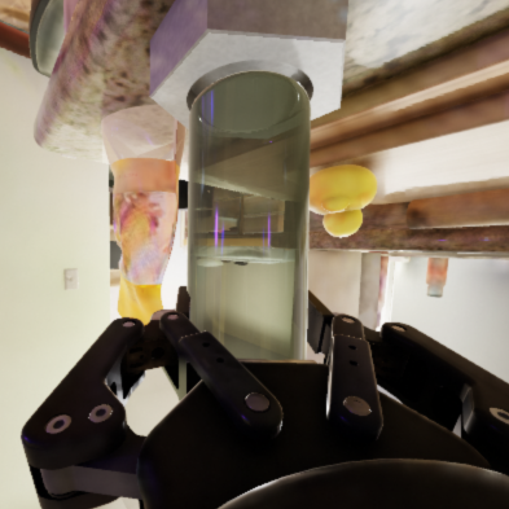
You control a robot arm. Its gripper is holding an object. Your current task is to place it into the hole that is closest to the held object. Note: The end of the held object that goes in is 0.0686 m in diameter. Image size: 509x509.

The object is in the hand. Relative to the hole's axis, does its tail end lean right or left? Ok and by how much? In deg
1° right
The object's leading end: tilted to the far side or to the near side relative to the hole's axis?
Far side
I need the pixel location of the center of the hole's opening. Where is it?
(247, 103)
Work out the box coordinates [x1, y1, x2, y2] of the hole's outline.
[186, 59, 313, 130]
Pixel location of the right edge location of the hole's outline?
(311, 99)
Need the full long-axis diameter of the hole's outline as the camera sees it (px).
127
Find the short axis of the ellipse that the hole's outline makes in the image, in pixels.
69
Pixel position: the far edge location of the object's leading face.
(246, 135)
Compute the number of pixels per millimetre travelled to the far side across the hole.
0.9
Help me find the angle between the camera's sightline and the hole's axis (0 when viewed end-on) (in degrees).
63
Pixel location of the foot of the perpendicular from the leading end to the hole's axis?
(247, 108)
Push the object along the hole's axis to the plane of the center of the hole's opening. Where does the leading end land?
(247, 103)
